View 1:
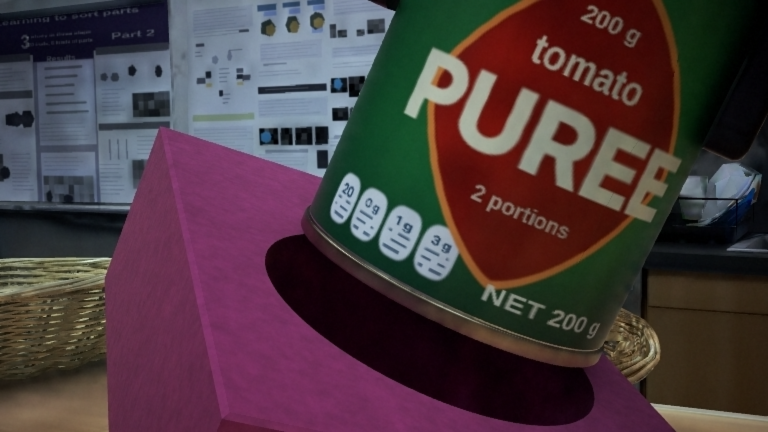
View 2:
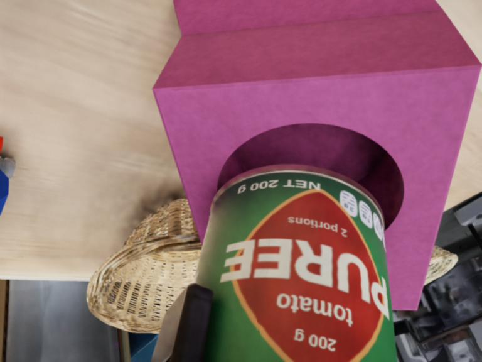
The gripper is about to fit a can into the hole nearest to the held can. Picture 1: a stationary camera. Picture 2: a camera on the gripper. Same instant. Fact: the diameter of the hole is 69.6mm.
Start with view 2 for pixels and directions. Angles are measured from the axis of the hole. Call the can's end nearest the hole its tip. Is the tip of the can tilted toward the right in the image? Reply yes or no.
yes
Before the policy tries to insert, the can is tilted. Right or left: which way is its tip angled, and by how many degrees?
Right, 2 degrees
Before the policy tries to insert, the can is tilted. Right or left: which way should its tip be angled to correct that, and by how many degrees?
Left, 2 degrees
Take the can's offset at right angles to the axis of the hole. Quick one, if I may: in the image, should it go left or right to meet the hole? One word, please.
right
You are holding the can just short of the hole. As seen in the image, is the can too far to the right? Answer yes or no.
No
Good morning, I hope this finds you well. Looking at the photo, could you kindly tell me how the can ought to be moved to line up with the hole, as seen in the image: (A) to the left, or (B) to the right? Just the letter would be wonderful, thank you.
B
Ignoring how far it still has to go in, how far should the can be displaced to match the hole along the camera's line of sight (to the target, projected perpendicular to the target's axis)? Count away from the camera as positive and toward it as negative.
-9 mm
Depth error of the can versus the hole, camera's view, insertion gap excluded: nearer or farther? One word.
farther
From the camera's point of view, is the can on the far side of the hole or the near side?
The far side
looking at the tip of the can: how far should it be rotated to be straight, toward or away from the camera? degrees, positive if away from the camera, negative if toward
+5°
